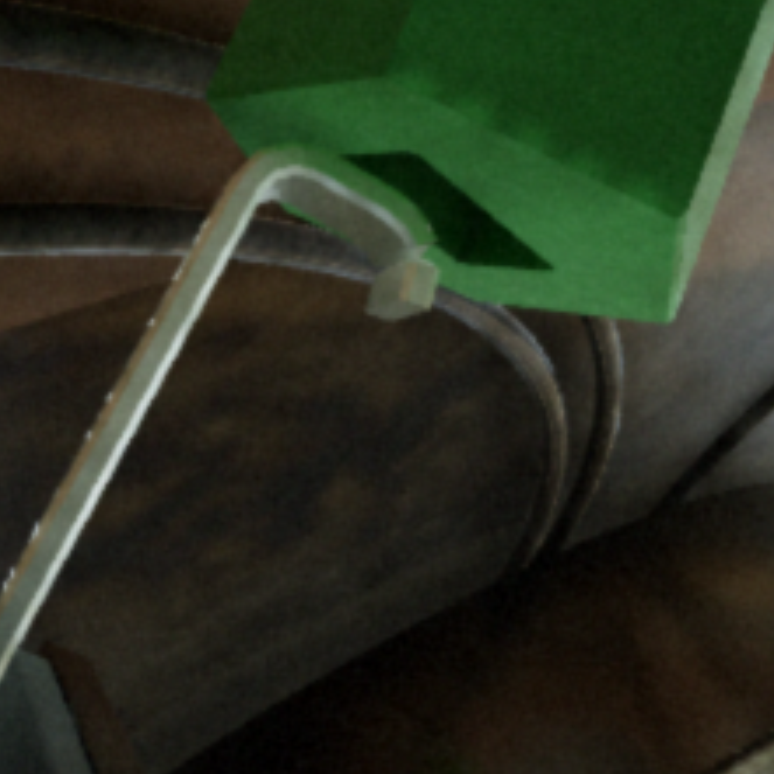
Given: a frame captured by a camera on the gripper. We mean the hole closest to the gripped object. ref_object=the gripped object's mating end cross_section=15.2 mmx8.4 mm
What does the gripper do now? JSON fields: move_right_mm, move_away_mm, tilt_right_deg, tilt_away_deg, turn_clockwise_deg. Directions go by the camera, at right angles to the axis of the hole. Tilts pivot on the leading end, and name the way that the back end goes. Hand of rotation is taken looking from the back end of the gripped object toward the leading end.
{"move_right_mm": 6.2, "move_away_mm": 1.0, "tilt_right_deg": 3, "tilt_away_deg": 0, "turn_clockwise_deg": 27}

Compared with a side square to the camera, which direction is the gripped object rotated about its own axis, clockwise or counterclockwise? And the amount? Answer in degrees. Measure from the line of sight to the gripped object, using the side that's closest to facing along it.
8° clockwise
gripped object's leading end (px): [352, 186]
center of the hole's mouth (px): [439, 214]
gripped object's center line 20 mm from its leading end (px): [214, 448]
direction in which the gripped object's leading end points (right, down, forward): [0.46, -0.87, 0.19]
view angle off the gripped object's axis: 71°
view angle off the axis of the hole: 70°
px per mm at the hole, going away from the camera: 5.0
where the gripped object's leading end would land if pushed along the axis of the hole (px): [357, 174]
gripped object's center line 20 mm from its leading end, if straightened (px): [231, 456]
